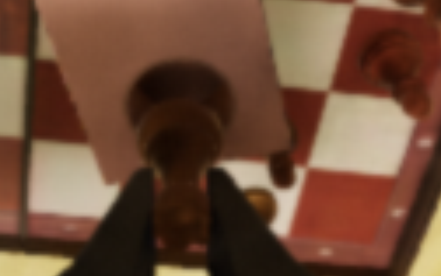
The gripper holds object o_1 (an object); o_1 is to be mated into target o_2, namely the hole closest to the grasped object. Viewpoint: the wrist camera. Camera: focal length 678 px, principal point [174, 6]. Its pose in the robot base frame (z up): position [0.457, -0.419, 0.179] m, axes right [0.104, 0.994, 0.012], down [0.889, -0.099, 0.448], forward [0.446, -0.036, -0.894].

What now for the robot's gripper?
It's lined up and straight, so slide it straight in.

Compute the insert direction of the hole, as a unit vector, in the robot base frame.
[0.00, 0.00, -1.00]

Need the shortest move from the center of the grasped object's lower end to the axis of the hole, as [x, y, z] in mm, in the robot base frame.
[0.1, 0.2, 0.0]

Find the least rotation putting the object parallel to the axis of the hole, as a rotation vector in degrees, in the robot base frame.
[0, 1, 0]

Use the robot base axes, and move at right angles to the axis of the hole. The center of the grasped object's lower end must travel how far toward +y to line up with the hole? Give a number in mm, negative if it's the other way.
+0.2

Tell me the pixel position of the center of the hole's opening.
[180, 106]

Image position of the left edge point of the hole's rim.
[127, 108]

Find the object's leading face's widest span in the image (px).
84 px

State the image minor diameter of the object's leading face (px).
69 px

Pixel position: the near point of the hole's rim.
[178, 61]

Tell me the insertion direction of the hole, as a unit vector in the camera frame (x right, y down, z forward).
[-0.01, -0.45, 0.89]

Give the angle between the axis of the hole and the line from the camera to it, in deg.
35°

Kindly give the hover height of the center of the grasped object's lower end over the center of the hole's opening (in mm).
8.4 mm

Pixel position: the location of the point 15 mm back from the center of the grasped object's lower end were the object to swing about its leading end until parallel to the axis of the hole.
[181, 189]

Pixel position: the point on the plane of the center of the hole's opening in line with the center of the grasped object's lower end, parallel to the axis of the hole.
[178, 106]
